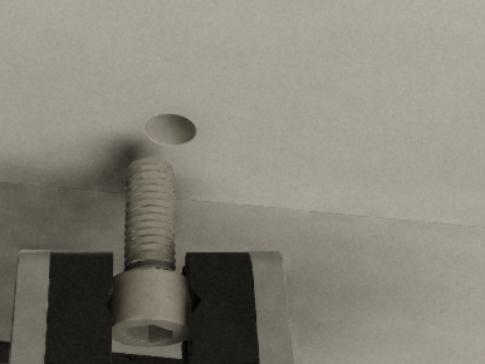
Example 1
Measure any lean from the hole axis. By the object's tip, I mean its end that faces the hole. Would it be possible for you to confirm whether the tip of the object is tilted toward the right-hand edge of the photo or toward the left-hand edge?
It is tilted toward the left-hand edge.
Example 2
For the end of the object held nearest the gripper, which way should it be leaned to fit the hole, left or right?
left
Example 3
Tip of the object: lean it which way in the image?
Right
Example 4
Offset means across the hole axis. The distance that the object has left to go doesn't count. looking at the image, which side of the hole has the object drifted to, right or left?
left
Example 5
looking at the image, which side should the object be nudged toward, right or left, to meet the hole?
right
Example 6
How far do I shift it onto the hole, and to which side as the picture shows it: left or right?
2.9 mm to the right
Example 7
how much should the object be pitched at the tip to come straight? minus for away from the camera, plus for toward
-5°
